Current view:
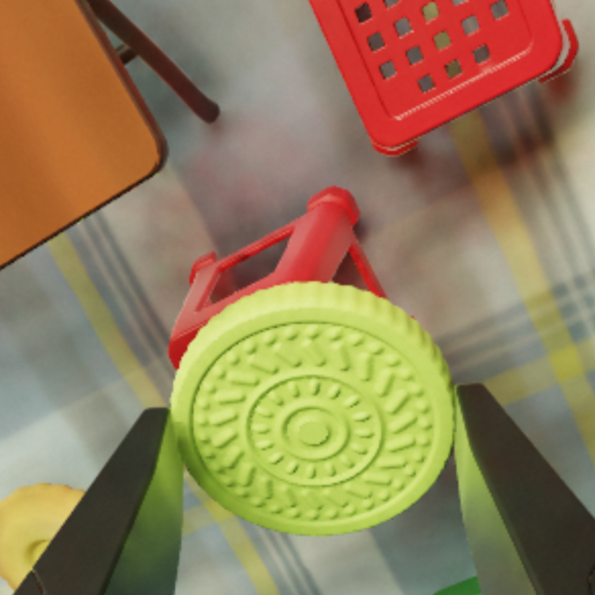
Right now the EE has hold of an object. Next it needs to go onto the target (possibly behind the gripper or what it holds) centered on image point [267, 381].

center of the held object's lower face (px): (313, 405)
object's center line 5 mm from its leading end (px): (312, 423)
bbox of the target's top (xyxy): [156, 270, 381, 476]
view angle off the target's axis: 27 deg
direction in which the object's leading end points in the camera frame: [0.06, -0.58, 0.82]
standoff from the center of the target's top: 7.5 mm
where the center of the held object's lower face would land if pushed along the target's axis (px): (319, 386)

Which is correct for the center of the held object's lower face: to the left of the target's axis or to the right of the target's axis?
right

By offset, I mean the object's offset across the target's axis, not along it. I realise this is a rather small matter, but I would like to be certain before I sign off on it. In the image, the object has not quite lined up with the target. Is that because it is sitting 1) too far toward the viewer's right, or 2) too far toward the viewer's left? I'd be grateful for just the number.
1

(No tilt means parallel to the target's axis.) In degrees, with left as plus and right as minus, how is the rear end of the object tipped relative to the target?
-11°

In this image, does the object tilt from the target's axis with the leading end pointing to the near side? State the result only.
yes

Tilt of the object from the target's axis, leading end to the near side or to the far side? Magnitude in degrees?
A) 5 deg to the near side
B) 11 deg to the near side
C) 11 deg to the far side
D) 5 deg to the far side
A
